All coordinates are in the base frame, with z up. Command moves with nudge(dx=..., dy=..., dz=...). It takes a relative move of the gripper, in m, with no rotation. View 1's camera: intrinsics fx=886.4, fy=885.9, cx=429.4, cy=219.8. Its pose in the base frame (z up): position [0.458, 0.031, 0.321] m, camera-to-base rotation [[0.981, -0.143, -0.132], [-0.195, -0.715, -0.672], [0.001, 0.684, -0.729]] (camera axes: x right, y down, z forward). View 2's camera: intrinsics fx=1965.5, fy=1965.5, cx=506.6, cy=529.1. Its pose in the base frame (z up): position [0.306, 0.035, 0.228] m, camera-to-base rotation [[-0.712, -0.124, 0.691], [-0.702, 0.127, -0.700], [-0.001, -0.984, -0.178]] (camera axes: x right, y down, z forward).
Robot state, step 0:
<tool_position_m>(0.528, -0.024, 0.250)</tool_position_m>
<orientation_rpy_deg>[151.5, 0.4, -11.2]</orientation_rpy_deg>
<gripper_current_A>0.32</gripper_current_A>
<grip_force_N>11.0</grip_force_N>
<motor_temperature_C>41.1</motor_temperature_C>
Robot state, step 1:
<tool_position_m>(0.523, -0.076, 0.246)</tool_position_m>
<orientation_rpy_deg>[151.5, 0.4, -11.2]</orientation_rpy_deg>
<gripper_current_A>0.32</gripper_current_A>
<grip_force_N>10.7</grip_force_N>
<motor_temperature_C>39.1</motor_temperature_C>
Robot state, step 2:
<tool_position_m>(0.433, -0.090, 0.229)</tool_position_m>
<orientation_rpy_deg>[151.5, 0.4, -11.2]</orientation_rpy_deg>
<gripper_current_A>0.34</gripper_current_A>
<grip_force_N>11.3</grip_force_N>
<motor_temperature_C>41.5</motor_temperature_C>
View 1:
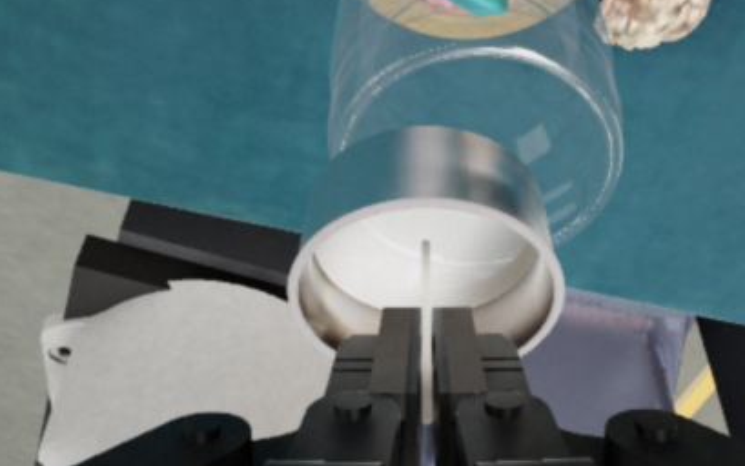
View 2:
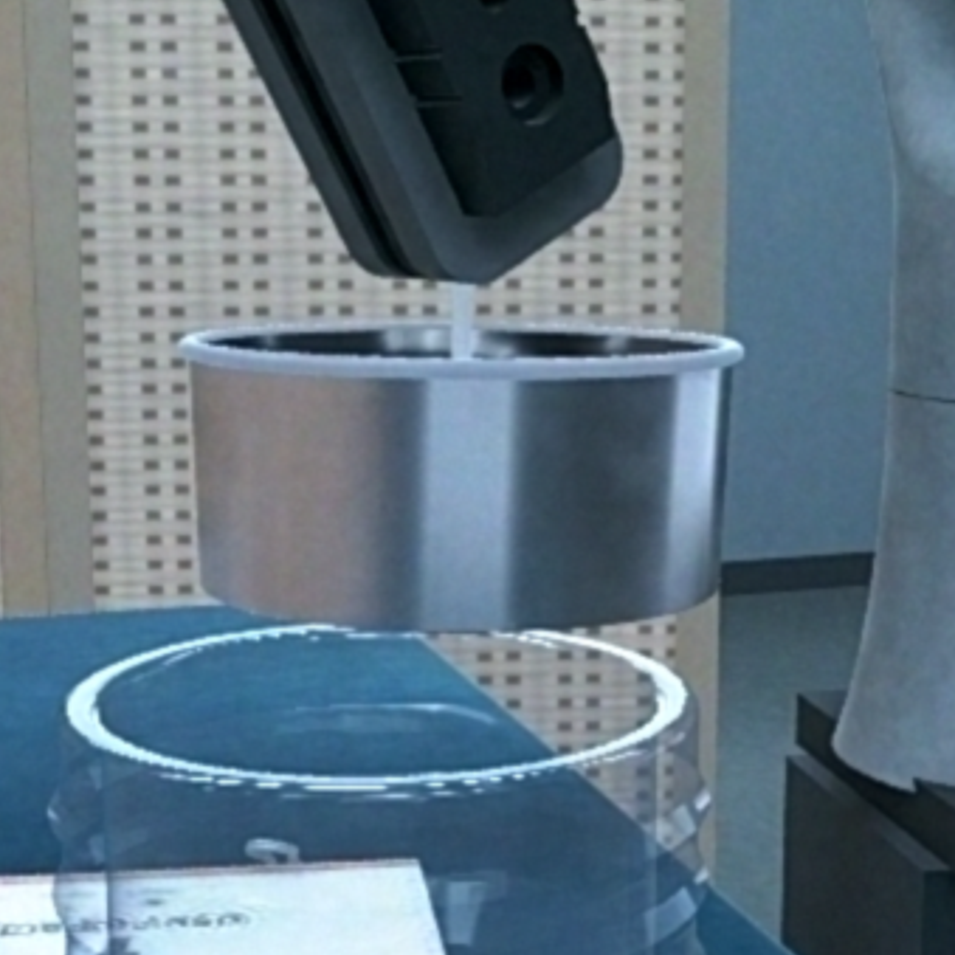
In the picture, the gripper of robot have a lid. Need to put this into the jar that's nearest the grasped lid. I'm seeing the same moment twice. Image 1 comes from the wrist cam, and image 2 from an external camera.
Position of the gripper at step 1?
(0.523, -0.076, 0.246)
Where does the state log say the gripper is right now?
(0.433, -0.090, 0.229)
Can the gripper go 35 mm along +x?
nudge(dx=0.035, dy=0.000, dz=0.000)
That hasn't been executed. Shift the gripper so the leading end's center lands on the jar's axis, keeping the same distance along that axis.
nudge(dx=0.011, dy=0.000, dz=0.000)
